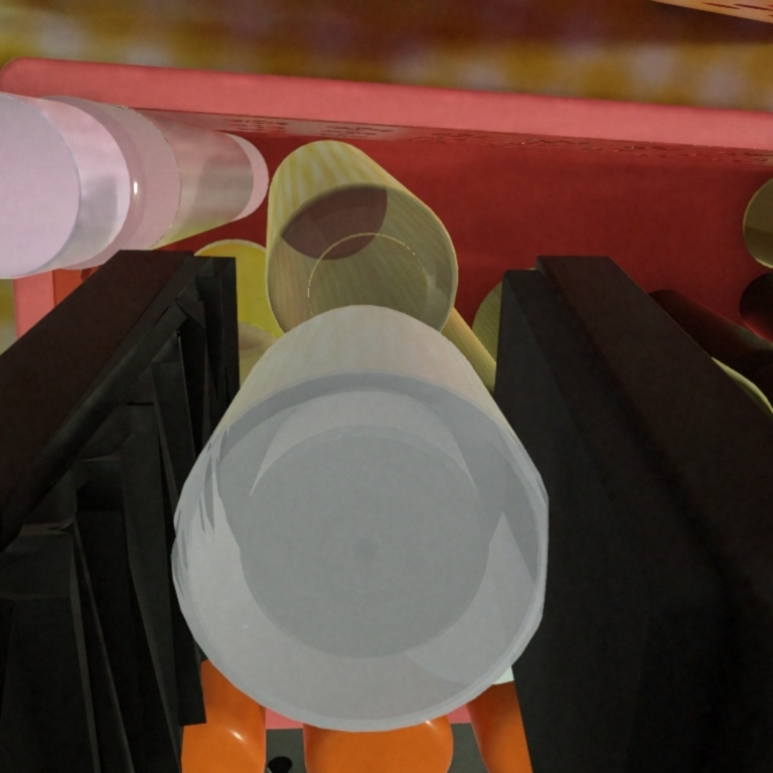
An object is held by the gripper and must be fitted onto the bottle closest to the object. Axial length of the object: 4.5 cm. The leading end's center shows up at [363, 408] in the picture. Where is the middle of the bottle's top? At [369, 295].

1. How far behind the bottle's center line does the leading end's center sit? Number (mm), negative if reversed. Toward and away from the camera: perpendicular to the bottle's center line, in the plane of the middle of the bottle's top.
+2.4
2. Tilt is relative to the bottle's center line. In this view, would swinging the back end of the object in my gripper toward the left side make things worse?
Yes
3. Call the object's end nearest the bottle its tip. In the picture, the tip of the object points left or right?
right
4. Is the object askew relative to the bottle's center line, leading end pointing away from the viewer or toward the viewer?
away
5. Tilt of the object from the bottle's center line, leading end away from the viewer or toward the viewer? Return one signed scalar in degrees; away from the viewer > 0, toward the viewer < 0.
+10
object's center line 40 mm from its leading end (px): [364, 536]
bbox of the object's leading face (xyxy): [260, 305, 465, 505]
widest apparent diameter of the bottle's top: 122 px
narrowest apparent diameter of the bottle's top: 117 px
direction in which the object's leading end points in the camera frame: [-0.03, -0.19, 0.98]
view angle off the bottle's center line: 15°
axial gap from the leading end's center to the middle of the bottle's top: 35.3 mm
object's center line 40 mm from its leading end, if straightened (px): [421, 617]
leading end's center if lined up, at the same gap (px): [403, 372]
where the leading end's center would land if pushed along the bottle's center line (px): [339, 321]
